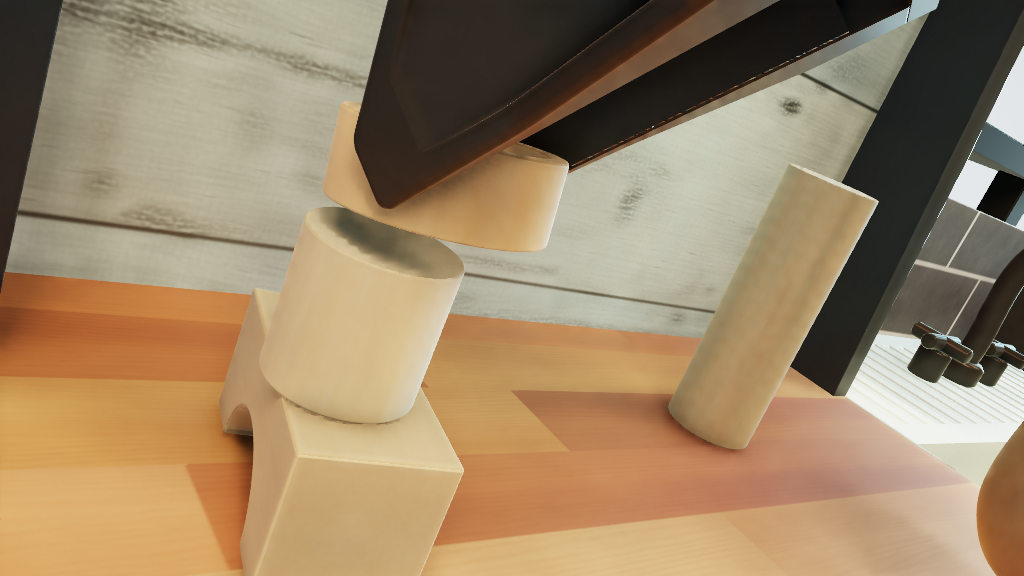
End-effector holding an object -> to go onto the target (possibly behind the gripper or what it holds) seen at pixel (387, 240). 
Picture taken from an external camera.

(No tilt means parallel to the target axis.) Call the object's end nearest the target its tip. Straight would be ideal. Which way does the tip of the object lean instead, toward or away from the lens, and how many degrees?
Toward the lens, 5°
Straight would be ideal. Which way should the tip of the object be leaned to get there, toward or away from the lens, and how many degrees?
Away from the lens, 5°
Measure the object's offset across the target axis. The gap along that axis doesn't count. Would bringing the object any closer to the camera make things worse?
No
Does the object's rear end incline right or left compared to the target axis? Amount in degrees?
left, 6 deg
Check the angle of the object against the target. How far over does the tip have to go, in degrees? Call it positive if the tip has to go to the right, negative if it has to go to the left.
-6°
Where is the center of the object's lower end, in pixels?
(436, 216)
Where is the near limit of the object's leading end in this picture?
(430, 238)
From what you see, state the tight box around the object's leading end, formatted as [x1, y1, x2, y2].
[322, 184, 546, 253]
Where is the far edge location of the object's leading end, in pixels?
(441, 199)
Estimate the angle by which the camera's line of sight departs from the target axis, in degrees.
73 deg
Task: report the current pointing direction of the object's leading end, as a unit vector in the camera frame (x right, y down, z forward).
[-0.26, 0.94, 0.23]
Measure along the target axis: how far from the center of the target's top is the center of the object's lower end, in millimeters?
6 mm
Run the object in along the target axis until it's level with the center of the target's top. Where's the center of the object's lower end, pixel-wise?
(424, 247)
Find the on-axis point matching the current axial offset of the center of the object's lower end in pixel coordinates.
(398, 208)
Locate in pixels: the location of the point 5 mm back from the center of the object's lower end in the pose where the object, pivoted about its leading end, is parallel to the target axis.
(446, 190)
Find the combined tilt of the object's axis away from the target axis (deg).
8 deg
